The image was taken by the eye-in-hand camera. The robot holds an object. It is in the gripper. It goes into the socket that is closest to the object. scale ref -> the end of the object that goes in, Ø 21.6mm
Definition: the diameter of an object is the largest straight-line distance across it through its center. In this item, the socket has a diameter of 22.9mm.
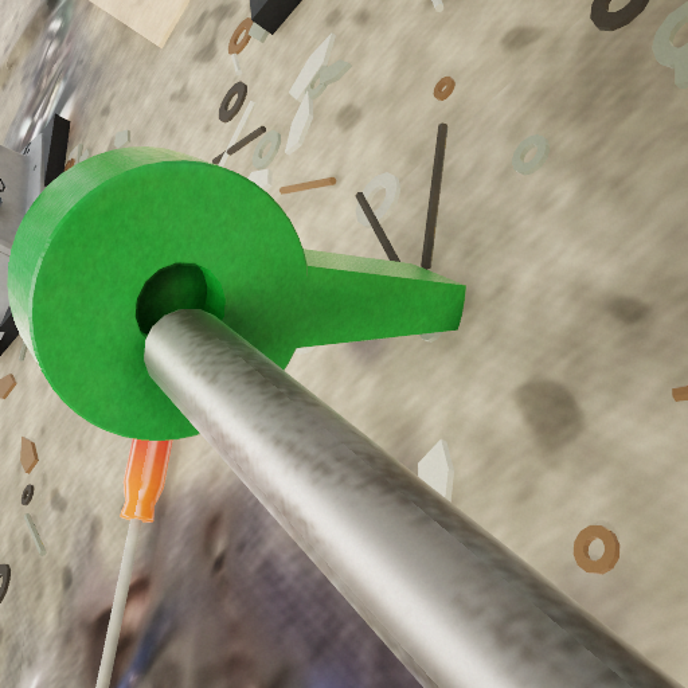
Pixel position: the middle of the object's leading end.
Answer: [183, 346]

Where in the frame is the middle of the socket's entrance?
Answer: [181, 308]

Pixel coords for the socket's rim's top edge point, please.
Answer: [178, 262]

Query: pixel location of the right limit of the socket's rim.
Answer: [225, 300]

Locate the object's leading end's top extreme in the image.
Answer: [180, 307]

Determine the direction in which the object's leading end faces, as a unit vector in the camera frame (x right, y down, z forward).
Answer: [-0.50, -0.32, 0.80]

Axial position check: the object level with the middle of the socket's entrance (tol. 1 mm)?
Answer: yes

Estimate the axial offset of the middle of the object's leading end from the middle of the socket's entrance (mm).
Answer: 0.8 mm

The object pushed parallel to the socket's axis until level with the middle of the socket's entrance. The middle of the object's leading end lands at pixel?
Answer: [182, 345]

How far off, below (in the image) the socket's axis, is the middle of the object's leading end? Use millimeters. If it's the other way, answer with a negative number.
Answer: +9.9

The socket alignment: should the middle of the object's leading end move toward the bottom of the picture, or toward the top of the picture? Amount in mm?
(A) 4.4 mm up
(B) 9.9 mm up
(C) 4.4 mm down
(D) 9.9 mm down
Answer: B

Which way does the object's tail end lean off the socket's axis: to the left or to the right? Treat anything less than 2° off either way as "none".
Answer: none

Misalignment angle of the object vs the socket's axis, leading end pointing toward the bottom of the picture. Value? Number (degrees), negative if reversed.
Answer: -1.1

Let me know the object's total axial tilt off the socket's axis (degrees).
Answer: 1.2°
